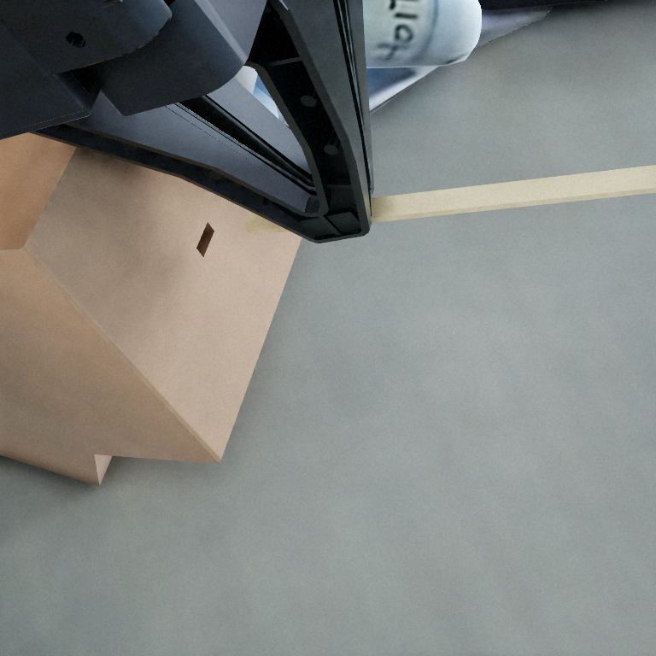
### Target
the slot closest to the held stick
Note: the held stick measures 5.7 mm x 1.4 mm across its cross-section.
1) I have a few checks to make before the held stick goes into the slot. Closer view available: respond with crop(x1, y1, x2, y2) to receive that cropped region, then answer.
crop(180, 160, 310, 290)
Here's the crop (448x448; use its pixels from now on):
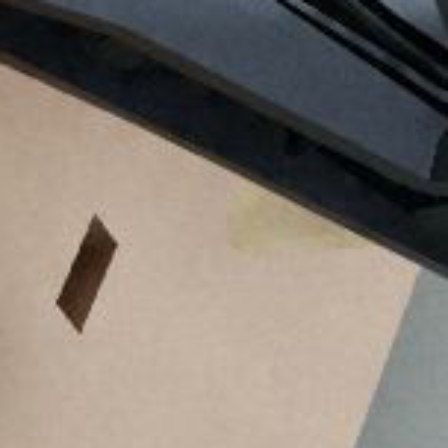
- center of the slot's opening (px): (87, 273)
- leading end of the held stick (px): (230, 220)
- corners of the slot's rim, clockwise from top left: (94, 212), (118, 245), (80, 335), (55, 302)
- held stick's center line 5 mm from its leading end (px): (299, 213)
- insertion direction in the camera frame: [-0.89, 0.00, 0.46]
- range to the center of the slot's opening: 24.2 cm
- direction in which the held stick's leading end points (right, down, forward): [-0.91, 0.06, 0.41]
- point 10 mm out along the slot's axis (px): (217, 268)
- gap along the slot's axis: 1.11 cm
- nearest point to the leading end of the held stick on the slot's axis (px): (231, 267)
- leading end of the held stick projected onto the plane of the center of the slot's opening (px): (86, 227)

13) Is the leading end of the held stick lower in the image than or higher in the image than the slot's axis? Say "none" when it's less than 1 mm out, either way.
higher

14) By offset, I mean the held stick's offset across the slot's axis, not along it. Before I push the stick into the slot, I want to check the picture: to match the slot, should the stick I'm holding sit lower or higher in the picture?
lower

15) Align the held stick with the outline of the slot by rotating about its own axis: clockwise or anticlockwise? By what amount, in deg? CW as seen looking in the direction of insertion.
clockwise, 0.5°
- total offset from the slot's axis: 0.30 cm
